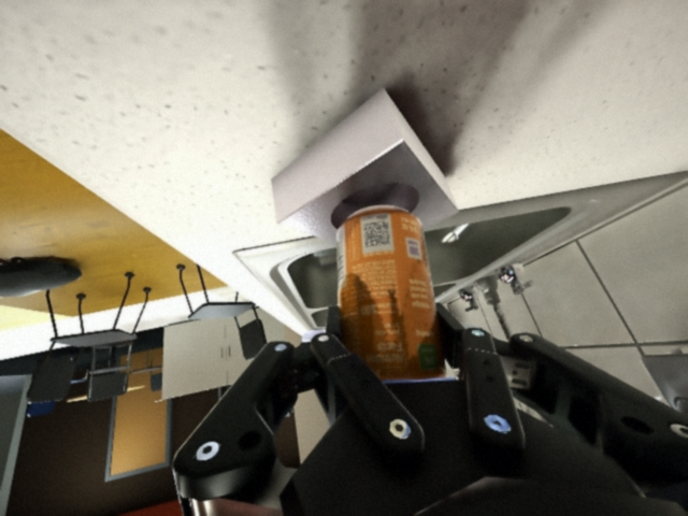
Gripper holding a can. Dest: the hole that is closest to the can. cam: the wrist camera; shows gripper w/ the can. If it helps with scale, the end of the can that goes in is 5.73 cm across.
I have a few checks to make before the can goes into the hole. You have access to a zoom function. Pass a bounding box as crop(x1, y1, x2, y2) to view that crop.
crop(260, 140, 580, 460)
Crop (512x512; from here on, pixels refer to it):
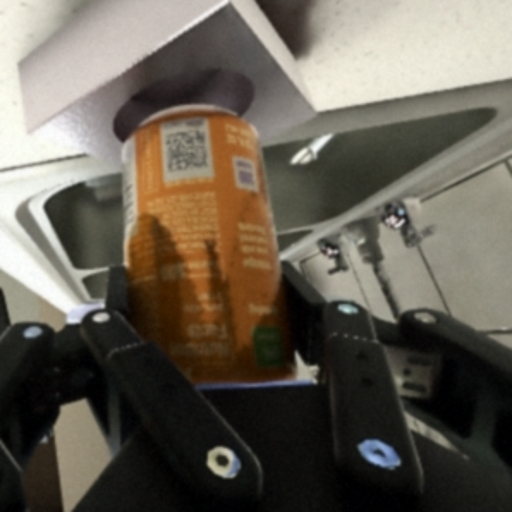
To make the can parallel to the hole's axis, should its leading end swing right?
no
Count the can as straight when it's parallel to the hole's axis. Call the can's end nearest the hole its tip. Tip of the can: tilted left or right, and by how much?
Right by 9°
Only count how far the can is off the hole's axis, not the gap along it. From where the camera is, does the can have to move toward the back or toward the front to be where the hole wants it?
front
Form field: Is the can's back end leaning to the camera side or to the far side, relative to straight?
The back end leans 4° to the camera side.
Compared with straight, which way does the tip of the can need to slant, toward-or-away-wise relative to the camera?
Toward the camera
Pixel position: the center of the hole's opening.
(183, 115)
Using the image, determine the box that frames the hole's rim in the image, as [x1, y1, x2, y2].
[112, 68, 254, 149]
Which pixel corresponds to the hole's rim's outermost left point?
(115, 136)
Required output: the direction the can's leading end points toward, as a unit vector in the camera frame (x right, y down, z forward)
[-0.03, -0.93, 0.37]
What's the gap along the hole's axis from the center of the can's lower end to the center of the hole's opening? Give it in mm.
6.8 mm
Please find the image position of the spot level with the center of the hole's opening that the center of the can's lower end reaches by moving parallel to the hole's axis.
(184, 120)
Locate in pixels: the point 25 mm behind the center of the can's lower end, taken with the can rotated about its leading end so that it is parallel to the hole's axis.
(203, 186)
